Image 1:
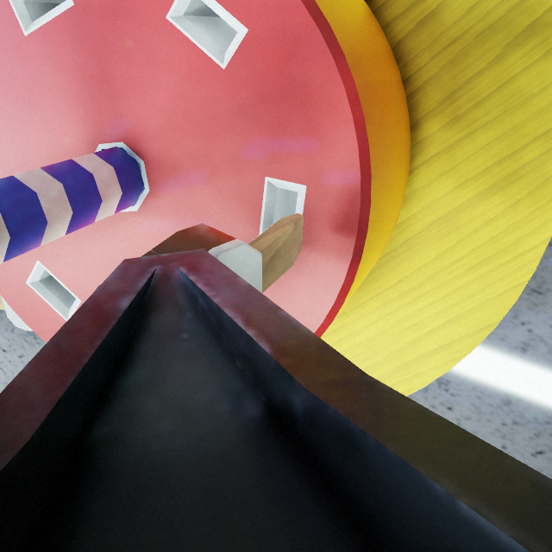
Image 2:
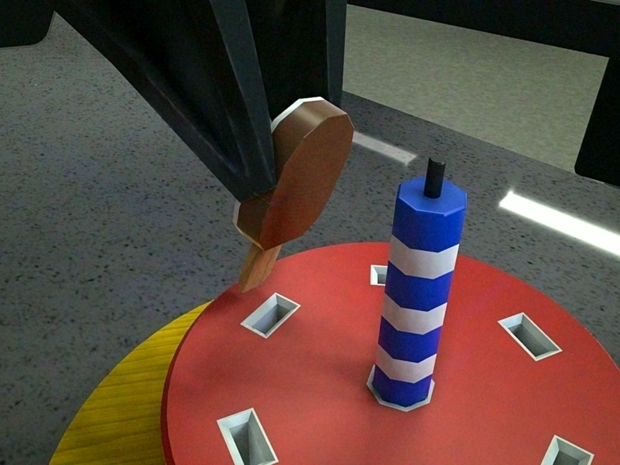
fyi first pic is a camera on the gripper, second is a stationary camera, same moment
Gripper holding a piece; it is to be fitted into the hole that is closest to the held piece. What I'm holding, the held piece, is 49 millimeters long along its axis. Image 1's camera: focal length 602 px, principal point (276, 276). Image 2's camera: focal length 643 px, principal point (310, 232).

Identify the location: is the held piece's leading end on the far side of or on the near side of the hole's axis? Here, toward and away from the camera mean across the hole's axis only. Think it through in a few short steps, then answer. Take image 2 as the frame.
Image 2: leading end at (249, 287), hole at (271, 314)
Image 1: leading end at (300, 231), hole at (281, 217)
Let g be the gap along the axis, d the offset away from image 2's camera, and s the offset to the right in image 2
s ≈ -5.0 mm
In image 2 it looks 6.6 mm out along the axis: 0.72 g + 0.7 d + 0.02 s = 6.6
In image 1 it looks 3.7 mm across the axis (down is positive): 1.0 d - 0.1 s = 3.7
Solving: g = 6.2 mm, d = 3.2 mm
So: far side

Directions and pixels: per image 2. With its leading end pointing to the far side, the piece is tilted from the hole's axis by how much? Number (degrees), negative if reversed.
-5

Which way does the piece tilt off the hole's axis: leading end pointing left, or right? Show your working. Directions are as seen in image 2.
Leading end at (249, 287)
30 mm back along its center line: (292, 183)
If it were straight, that would be at (245, 183)
The difference has a component of 46.6 px right
At about 4.61 px/mm, that's 46.6 / 4.61 = 10.1 mm
Its rear end leans asin(10.1 / 30) = 20° that way, so its leading end points left
So: left
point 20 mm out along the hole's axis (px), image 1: (233, 251)
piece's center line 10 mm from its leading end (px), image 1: (265, 260)
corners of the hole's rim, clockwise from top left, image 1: (270, 183), (300, 190), (292, 251), (263, 243)
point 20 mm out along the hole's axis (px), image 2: (270, 250)
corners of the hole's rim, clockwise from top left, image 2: (246, 323), (276, 296), (295, 306), (265, 334)
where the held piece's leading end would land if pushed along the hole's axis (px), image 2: (250, 306)
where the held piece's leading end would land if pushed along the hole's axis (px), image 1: (312, 221)

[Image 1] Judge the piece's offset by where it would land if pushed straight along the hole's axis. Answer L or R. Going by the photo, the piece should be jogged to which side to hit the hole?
L
